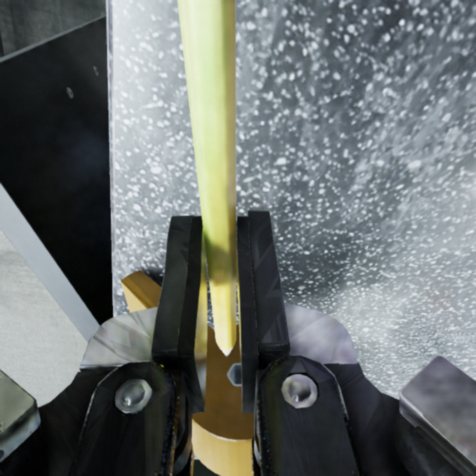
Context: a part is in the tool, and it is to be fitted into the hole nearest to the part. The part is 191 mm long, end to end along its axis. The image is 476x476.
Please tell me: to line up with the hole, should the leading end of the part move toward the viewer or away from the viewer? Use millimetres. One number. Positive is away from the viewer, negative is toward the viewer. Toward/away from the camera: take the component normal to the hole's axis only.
-4.4

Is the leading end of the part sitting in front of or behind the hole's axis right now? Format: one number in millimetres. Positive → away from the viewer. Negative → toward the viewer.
4.4

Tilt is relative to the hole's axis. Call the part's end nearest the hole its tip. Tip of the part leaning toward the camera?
No

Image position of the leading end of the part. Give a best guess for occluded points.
(227, 356)

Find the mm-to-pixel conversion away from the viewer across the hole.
2.3

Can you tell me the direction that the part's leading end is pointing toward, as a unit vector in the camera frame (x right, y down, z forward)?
[0.00, 0.63, 0.78]

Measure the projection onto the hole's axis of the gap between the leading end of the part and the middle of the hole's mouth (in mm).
5.9

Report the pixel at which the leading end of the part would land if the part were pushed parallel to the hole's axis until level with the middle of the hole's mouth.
(227, 365)

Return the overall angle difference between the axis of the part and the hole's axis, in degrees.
14
